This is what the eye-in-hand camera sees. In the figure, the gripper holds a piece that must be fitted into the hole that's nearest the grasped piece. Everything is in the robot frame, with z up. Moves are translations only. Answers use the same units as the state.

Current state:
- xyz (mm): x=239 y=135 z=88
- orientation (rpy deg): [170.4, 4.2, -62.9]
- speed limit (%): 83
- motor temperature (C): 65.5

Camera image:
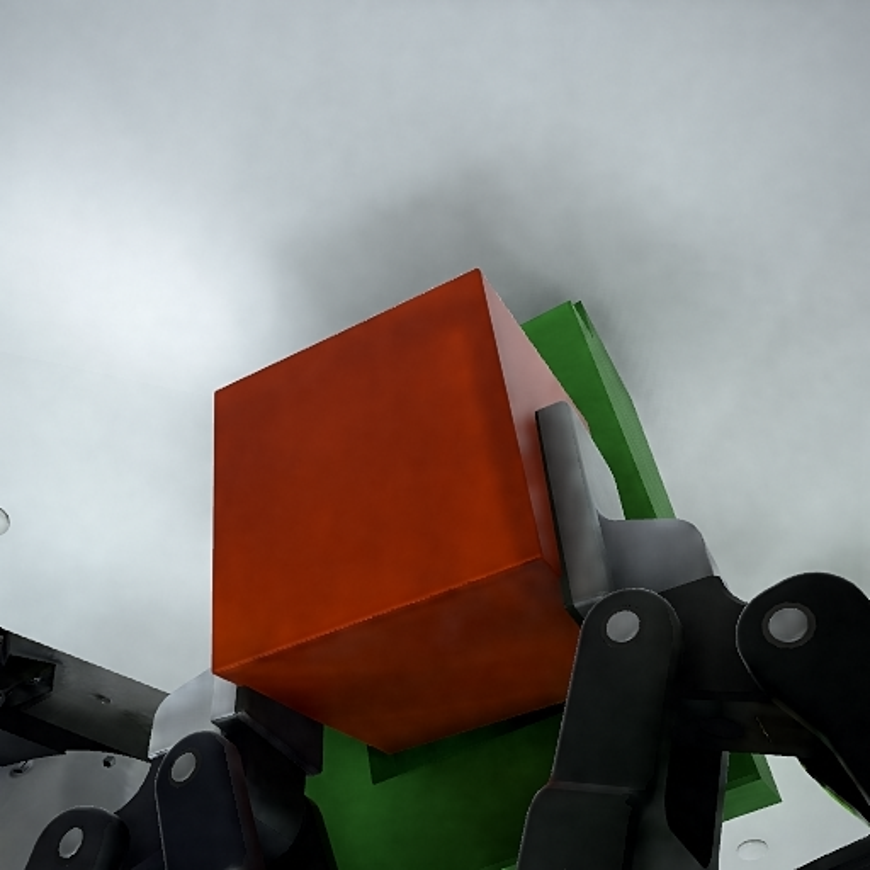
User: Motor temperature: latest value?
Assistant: 65.5 C
